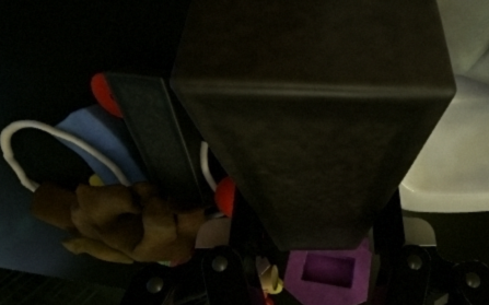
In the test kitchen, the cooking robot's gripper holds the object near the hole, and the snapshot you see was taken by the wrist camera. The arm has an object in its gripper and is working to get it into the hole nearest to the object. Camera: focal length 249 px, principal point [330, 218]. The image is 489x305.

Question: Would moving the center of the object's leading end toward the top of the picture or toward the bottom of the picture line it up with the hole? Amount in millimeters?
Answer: 8.1 mm down

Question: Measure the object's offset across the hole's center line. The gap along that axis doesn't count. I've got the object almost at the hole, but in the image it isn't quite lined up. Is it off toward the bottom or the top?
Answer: top

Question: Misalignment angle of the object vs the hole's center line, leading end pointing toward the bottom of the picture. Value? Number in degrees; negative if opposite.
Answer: -0.9

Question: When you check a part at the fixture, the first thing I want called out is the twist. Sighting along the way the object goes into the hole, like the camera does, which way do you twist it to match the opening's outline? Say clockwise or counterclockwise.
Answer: clockwise

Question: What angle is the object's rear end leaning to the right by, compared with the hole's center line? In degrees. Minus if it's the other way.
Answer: -0.3

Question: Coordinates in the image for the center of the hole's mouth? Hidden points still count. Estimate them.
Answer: [328, 268]

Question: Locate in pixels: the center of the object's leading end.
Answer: [318, 229]

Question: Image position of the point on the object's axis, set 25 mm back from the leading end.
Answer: [318, 216]

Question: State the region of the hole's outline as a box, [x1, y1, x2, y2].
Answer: [300, 249, 355, 288]

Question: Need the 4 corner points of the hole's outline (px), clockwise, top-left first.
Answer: [306, 249], [355, 258], [351, 288], [300, 279]

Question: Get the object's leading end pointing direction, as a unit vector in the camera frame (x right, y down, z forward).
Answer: [-0.04, 0.34, 0.94]

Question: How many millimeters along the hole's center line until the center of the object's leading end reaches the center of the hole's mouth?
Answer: Unclear from nearly end-on: probably 89 to 117 mm. A look from the side would settle it.

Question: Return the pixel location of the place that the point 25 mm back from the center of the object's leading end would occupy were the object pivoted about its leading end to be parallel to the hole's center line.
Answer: [318, 215]

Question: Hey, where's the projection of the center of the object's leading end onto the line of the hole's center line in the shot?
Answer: [335, 241]

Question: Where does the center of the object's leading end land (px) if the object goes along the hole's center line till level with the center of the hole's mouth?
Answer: [318, 260]
